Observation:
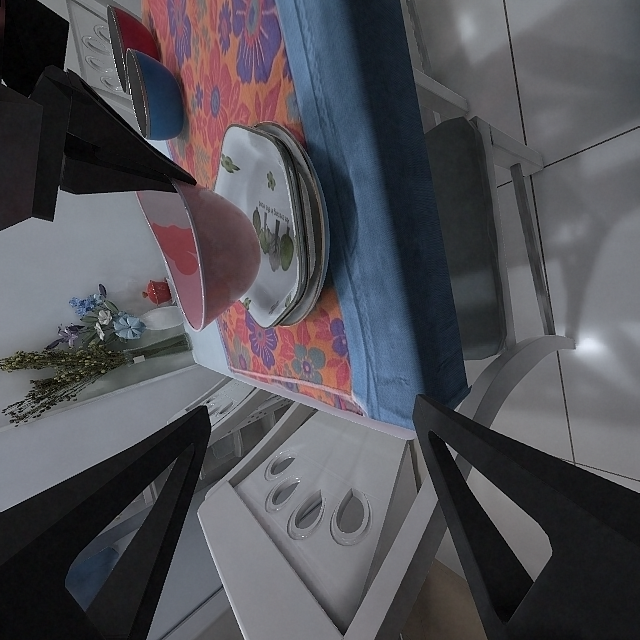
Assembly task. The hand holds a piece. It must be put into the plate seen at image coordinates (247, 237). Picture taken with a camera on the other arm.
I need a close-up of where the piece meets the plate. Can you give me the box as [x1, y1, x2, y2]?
[40, 30, 410, 400]
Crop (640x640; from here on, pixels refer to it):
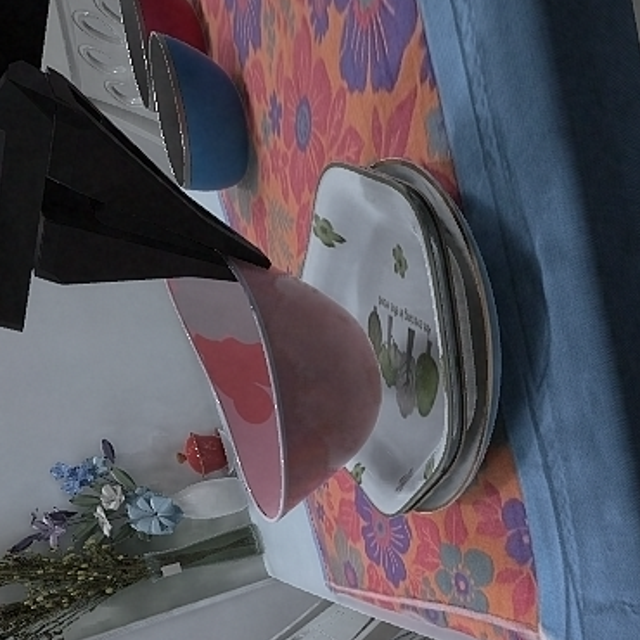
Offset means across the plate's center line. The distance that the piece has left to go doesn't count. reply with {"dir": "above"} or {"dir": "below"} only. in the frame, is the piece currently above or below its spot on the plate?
{"dir": "below"}
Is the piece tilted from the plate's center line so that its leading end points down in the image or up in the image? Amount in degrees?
Up, 0.2 degrees
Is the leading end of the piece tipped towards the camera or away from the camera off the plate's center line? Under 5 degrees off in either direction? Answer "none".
none
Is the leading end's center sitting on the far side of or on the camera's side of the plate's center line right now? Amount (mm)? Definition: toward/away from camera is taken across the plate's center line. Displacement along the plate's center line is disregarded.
Can't tell exactly from this view: probably between 8.0 mm to the camera's side and 4.0 mm to the far side. I'd look again from closer, or from another side.
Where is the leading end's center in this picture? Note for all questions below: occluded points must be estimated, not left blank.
(355, 377)
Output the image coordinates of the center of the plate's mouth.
(359, 358)
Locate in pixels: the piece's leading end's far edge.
(334, 378)
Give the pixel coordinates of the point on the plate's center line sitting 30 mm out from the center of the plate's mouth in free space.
(310, 361)
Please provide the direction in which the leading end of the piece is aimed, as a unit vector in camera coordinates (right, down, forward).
[0.77, -0.25, 0.59]
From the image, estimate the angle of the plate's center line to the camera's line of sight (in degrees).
66.5 degrees
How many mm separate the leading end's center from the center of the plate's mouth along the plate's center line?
3.6 mm
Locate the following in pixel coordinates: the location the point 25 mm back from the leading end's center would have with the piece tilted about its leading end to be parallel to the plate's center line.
(315, 380)
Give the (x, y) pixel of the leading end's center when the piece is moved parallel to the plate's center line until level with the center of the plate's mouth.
(361, 377)
